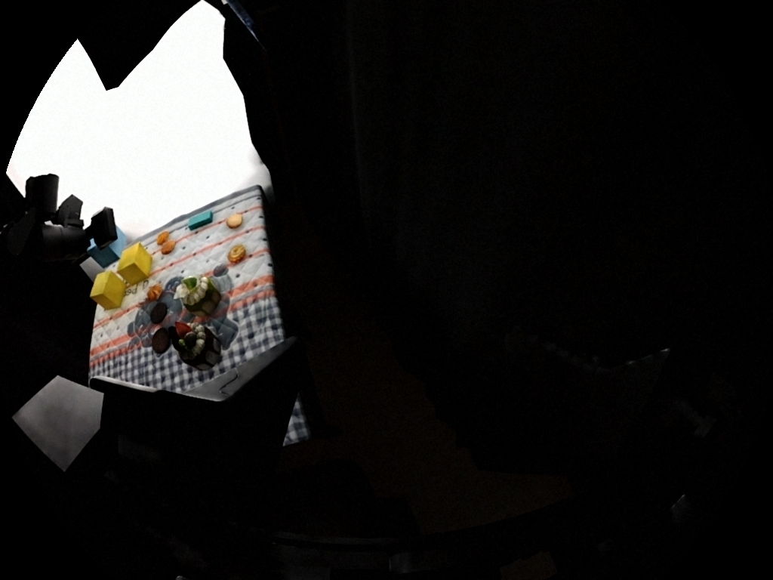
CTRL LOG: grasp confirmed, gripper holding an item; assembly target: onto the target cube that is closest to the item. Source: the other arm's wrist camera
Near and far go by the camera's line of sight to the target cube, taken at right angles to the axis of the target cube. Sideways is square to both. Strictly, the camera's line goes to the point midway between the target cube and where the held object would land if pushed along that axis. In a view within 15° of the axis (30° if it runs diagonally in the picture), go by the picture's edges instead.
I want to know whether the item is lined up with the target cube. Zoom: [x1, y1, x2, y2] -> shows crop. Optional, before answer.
[80, 220, 180, 320]
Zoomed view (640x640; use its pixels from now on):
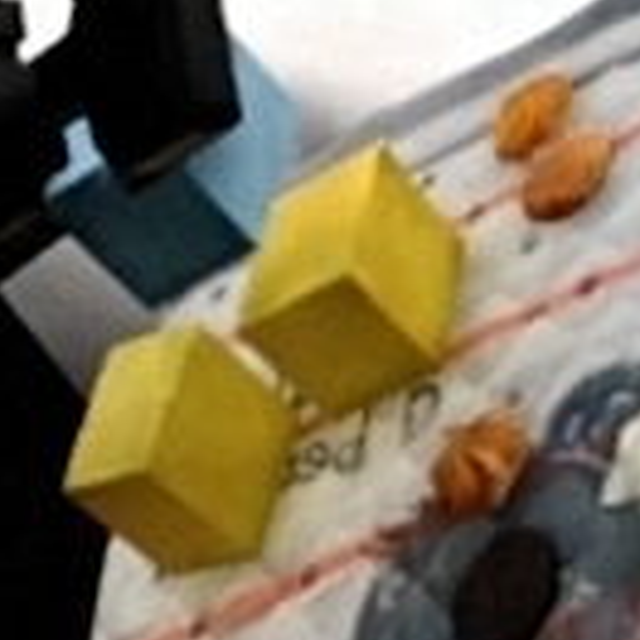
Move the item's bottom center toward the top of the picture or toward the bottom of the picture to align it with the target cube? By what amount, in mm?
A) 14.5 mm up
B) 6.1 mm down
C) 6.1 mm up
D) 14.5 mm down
A
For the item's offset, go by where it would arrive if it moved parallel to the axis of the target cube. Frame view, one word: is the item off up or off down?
down
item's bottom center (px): [224, 210]
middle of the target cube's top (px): [305, 235]
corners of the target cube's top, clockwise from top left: [266, 202], [382, 139], [349, 271], [231, 334]
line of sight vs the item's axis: 64°
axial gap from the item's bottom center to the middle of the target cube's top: 34.0 mm
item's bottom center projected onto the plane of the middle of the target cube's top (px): [283, 271]
